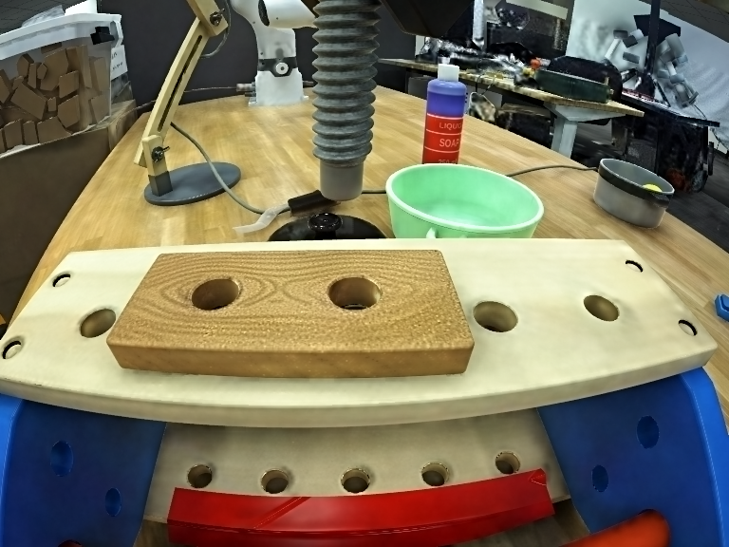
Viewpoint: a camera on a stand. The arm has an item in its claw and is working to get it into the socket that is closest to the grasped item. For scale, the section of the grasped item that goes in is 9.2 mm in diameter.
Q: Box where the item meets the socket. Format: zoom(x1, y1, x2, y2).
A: zoom(170, 10, 580, 420)
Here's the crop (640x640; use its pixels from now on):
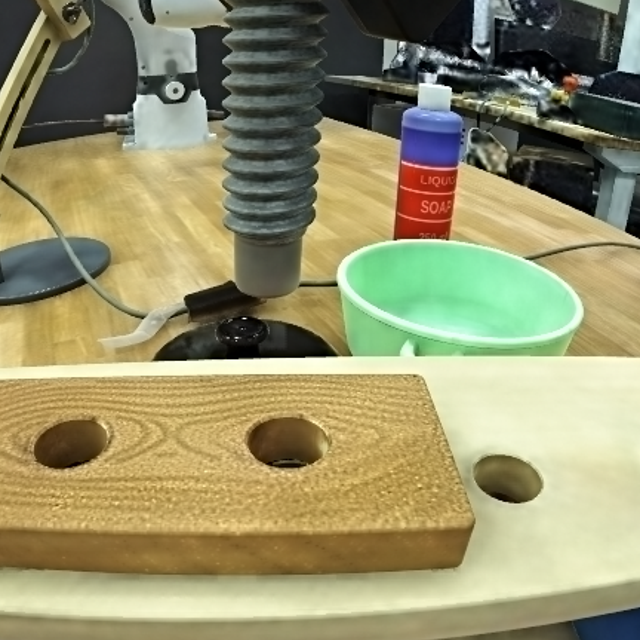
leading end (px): [267, 284]
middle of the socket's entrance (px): [288, 439]
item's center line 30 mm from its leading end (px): [274, 46]
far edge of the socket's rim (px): [287, 414]
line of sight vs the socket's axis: 51°
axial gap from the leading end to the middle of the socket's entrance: 28.6 mm
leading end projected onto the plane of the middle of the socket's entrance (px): [270, 455]
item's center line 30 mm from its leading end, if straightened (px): [266, 45]
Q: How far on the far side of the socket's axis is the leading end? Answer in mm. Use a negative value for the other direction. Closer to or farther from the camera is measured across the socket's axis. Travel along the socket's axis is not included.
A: -4.0
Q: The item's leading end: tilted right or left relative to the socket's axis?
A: left
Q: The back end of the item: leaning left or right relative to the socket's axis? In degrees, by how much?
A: right, 2°
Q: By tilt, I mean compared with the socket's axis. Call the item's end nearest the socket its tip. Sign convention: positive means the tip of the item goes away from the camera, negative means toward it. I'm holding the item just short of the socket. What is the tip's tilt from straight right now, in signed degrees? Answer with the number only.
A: 5
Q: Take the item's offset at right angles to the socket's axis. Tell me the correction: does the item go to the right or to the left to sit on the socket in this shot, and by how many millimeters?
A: To the right, 2.9 millimeters
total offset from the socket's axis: 4.9 mm
